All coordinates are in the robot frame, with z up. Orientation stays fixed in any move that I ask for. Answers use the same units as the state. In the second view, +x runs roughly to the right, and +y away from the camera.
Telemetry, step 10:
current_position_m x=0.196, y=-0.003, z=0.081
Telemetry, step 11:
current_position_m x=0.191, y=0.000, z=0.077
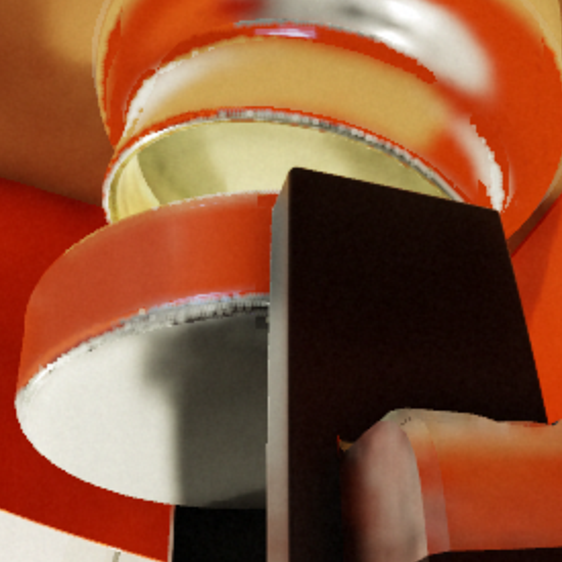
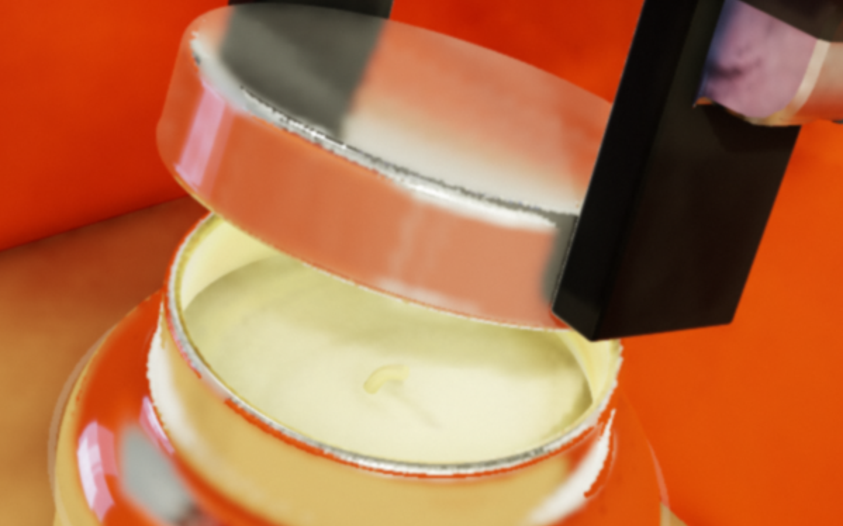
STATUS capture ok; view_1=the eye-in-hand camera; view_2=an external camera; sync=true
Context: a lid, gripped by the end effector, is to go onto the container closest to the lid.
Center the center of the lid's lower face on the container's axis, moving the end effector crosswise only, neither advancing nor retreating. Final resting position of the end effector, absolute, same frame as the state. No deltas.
x=0.192, y=0.000, z=0.077
